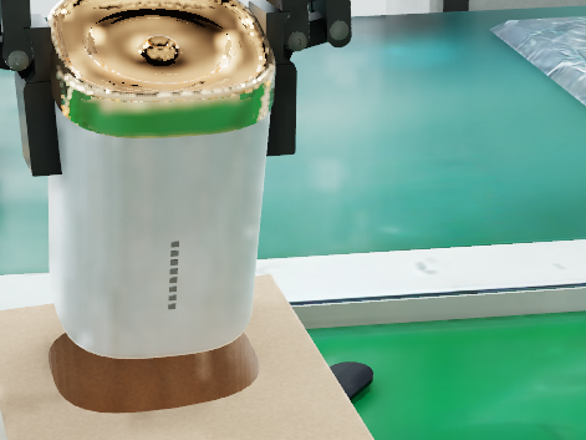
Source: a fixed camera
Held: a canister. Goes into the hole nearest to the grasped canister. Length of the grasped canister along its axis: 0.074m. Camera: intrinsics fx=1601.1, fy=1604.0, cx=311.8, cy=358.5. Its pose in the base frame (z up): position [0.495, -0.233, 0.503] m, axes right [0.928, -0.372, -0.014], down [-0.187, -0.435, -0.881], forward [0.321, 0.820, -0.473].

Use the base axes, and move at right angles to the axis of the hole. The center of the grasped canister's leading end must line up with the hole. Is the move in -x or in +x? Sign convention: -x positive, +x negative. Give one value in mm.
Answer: 2
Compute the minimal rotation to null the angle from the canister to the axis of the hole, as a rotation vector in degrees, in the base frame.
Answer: [-14, -1, 0]
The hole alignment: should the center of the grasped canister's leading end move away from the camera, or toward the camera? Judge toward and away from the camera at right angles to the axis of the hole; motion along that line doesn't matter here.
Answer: Toward
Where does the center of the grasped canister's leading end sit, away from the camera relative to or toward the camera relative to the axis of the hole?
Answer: Away
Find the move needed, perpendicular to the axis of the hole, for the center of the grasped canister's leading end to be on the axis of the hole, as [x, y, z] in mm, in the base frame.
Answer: [-1.5, -4.6, 0.0]
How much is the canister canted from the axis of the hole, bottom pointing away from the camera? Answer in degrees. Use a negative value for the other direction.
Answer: 13.0
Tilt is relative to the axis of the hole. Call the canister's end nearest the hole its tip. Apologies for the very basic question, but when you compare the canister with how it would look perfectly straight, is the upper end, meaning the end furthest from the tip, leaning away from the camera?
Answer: No
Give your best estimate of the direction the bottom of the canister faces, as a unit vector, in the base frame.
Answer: [-0.02, 0.24, -0.97]
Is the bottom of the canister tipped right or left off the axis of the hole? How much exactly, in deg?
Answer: Left, 4.8 degrees
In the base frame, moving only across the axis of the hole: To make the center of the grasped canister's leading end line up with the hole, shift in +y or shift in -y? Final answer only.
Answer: -y
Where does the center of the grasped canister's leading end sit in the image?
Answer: [150, 297]
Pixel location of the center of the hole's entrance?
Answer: [153, 359]
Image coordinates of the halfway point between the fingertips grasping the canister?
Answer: [157, 139]
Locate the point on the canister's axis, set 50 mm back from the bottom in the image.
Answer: [156, 129]
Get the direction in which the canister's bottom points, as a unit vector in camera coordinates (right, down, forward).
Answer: [-0.10, 0.76, 0.65]
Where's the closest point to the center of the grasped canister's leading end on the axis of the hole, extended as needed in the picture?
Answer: [149, 306]
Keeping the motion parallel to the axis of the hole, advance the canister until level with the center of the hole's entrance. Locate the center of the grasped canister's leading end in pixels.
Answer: [153, 350]
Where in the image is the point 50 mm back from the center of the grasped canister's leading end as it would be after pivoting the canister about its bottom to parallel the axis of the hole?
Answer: [137, 108]
